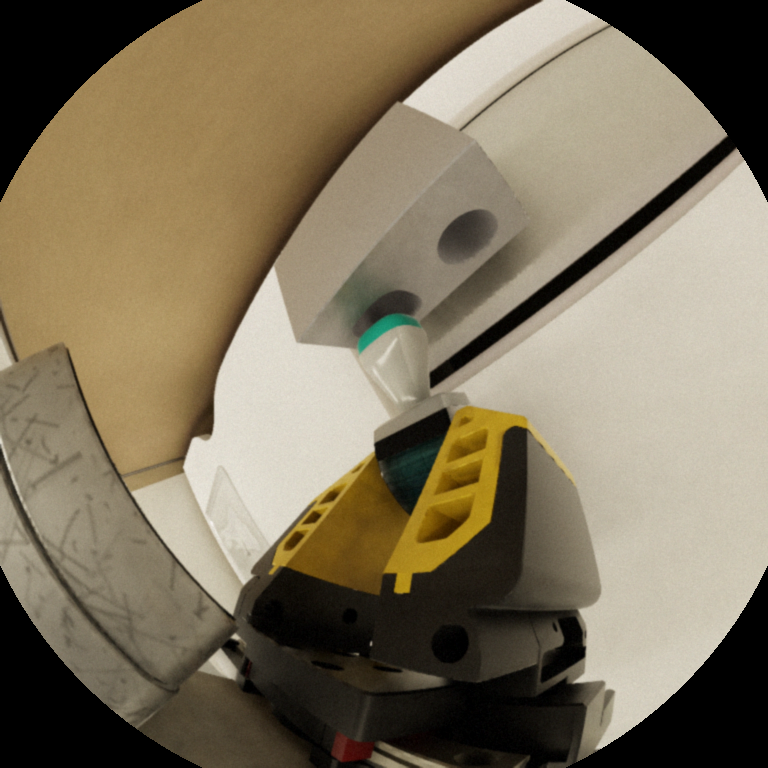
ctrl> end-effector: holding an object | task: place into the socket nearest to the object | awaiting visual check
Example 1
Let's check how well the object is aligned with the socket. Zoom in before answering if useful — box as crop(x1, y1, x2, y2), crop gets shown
crop(280, 230, 570, 520)
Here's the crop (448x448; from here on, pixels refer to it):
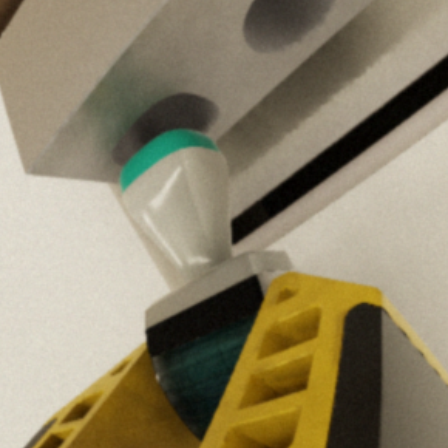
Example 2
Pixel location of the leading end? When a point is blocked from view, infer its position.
(162, 150)
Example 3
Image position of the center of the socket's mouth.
(166, 134)
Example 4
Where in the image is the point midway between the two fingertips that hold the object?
(230, 320)
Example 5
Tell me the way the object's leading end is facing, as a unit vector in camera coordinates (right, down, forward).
[-0.32, -0.89, 0.31]
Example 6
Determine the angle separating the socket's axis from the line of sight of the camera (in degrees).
58
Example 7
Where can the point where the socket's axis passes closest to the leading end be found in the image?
(170, 142)
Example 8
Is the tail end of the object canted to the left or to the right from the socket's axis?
left
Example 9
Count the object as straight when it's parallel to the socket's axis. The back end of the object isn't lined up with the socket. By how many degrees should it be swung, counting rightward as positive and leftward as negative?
+5°
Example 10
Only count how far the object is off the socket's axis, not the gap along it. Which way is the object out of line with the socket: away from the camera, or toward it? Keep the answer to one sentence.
It is out of line away from the camera.
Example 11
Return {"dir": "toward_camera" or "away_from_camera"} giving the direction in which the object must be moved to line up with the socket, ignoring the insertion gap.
{"dir": "toward_camera"}
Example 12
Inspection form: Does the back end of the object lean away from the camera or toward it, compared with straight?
The back end leans 2° away from the camera.
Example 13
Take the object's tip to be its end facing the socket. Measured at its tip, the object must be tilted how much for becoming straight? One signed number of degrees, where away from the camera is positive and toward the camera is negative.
+2°
